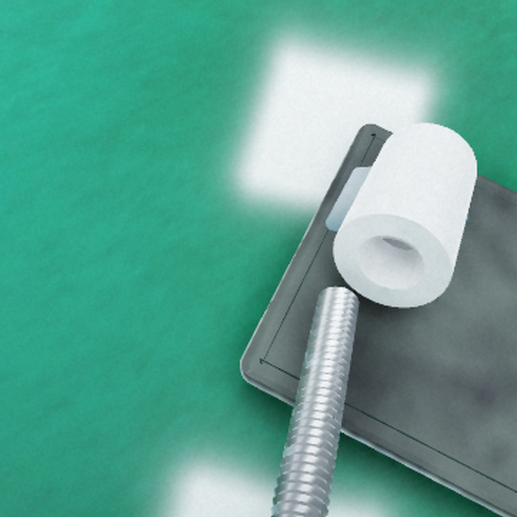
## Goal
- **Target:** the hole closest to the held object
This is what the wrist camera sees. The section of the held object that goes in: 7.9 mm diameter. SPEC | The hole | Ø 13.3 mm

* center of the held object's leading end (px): [338, 301]
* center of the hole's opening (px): [390, 263]
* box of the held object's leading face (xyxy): [317, 287, 359, 315]
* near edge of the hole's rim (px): [401, 238]
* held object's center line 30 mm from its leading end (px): [311, 445]
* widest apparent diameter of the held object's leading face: 42 px
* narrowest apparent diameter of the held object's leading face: 28 px
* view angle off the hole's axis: 42°
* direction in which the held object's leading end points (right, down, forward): [0.18, -0.63, 0.75]
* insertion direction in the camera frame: [0.35, -0.58, 0.74]
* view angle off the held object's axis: 47°
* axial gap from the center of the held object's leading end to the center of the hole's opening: 8.7 mm
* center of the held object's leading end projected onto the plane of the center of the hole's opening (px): [351, 272]
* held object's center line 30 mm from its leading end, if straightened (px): [277, 434]
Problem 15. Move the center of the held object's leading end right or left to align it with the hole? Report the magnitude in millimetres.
right, 6.3 mm
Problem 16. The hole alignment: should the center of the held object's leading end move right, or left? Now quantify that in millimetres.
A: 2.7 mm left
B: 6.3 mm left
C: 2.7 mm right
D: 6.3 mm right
D
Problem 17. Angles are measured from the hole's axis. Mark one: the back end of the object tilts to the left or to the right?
right
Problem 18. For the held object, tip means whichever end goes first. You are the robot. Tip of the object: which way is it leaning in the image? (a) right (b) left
b
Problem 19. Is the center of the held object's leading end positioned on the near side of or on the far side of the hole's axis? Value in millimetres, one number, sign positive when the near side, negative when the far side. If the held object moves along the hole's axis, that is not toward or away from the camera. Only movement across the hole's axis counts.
-6.6
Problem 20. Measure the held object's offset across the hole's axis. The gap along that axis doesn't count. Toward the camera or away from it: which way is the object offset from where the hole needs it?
Away
